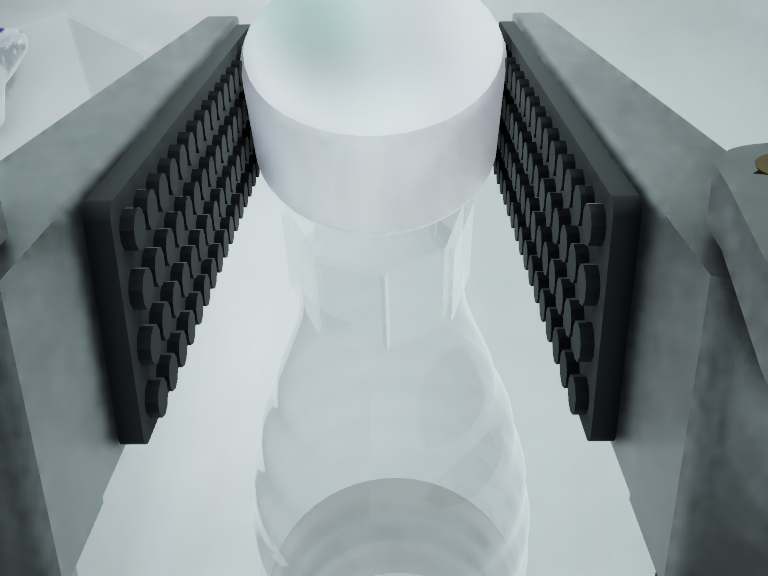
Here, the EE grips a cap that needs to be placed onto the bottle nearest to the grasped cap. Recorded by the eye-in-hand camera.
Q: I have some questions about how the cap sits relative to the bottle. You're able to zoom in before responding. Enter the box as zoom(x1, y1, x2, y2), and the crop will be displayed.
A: zoom(130, 0, 530, 400)
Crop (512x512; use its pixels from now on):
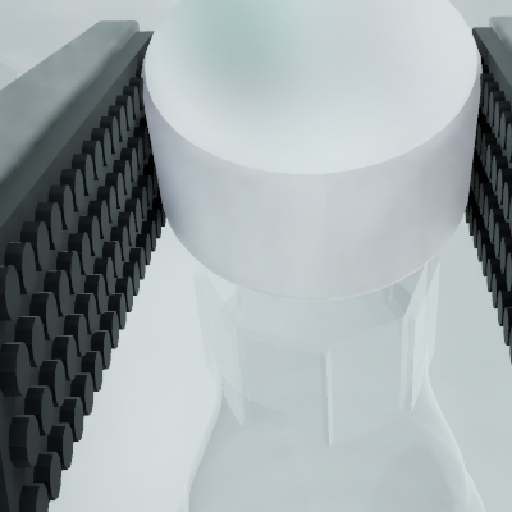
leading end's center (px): (315, 191)
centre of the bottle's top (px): (316, 266)
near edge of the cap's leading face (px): (319, 308)
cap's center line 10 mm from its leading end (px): (313, 122)
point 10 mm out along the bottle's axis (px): (313, 197)
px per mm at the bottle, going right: 8.8
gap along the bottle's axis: 8.6 mm
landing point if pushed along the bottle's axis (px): (317, 251)
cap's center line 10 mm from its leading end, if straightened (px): (313, 114)
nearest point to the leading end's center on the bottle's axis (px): (314, 207)

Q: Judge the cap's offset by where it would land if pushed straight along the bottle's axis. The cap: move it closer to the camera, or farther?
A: Closer

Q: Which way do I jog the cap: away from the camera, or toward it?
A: toward

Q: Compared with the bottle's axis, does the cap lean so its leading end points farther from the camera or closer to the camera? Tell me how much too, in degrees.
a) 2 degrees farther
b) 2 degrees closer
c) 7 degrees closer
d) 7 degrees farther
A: d

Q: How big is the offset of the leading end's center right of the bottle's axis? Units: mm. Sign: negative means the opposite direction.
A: 0.2
